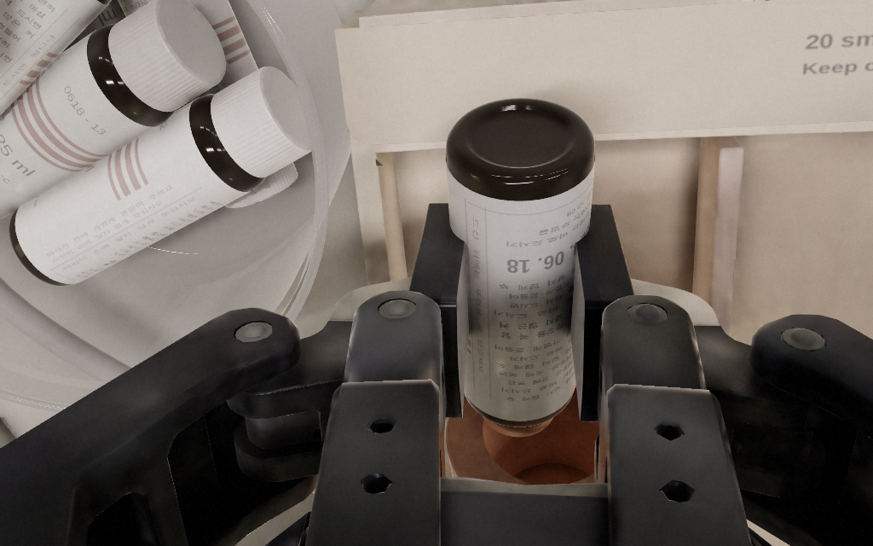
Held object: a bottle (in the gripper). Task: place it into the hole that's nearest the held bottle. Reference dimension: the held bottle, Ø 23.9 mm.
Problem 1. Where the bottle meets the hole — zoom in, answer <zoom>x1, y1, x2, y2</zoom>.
<zoom>343, 16, 873, 546</zoom>
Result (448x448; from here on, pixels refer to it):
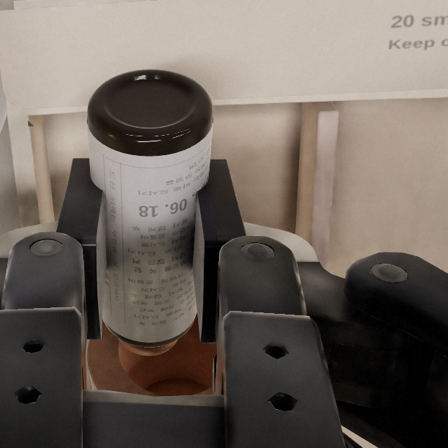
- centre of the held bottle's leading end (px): (147, 329)
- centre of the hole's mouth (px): (174, 347)
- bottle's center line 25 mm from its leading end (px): (148, 262)
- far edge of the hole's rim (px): (171, 304)
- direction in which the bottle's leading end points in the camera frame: [0.06, 0.72, 0.69]
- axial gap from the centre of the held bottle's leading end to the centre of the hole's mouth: 7.8 mm
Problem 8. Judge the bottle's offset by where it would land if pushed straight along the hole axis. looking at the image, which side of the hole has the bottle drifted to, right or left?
left
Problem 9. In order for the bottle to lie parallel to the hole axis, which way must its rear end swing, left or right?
left
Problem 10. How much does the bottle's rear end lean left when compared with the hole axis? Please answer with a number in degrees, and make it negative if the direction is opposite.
-3
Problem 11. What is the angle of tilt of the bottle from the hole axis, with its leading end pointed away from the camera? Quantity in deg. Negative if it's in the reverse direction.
0
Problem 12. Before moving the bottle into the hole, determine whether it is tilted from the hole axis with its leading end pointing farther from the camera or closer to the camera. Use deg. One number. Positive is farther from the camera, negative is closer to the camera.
0
